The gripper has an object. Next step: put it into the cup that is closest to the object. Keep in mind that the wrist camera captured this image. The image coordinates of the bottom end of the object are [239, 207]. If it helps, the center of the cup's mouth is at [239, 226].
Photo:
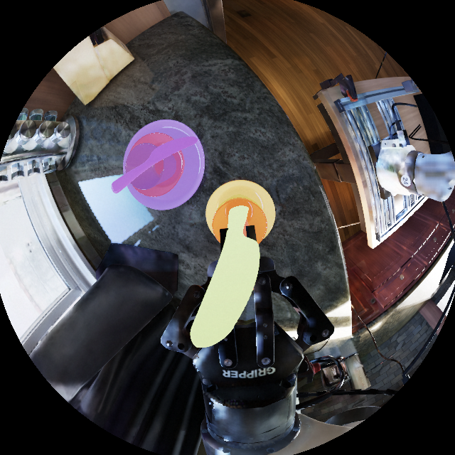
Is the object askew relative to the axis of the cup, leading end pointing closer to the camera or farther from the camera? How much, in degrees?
0°

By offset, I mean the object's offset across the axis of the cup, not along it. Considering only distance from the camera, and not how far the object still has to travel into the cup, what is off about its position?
It is too close to the camera

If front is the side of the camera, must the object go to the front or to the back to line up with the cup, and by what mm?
To the back, 30.4 mm.

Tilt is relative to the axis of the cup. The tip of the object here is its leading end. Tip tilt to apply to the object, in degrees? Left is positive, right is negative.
+3°
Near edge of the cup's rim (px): [238, 200]
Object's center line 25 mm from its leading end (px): [238, 212]
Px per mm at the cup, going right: 0.7
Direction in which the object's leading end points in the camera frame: [0.11, -0.34, 0.93]

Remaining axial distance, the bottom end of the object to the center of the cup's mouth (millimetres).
Can't tell exactly at this size: probably 7 to 31 mm. A closer look would settle it.
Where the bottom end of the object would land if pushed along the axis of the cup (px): [239, 204]
